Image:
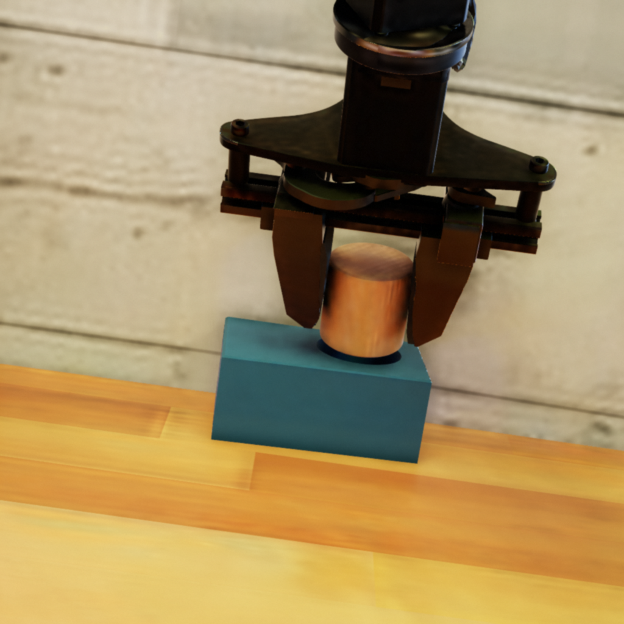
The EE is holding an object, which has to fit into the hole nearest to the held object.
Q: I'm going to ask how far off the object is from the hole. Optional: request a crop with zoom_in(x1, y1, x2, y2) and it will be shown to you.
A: zoom_in(290, 210, 470, 390)
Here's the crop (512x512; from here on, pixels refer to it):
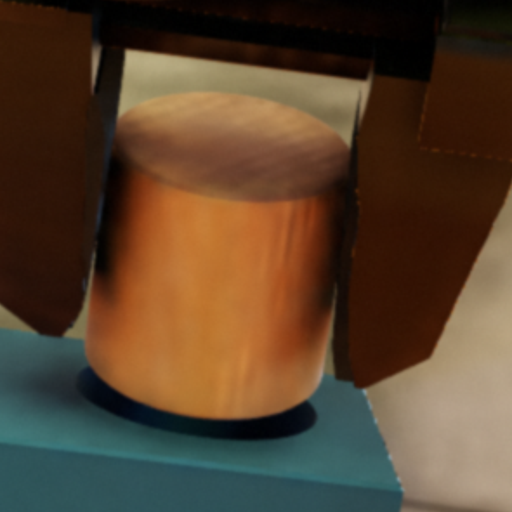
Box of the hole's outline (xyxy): [75, 358, 316, 440]
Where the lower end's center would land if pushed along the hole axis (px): (195, 405)
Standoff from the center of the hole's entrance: 6 mm
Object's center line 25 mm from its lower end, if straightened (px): (235, 160)
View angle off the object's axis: 61°

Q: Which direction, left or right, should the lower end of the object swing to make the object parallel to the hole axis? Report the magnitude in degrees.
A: Left, 1°

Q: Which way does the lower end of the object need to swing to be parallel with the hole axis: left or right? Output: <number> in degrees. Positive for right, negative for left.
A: -1
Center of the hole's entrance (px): (196, 398)
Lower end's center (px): (202, 361)
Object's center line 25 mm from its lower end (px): (228, 174)

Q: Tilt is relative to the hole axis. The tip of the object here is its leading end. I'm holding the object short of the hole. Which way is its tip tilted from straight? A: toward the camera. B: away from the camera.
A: B

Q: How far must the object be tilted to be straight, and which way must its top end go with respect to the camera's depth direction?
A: 12 degrees, top end away from the camera
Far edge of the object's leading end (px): (211, 306)
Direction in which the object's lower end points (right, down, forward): [-0.10, 0.88, 0.47]
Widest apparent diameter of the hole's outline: 244 px
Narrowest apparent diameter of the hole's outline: 73 px

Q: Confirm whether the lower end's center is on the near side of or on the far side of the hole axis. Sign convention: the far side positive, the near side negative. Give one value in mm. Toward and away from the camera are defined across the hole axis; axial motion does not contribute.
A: -3

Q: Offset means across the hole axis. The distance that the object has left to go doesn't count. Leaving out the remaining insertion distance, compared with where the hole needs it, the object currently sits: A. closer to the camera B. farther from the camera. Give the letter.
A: A
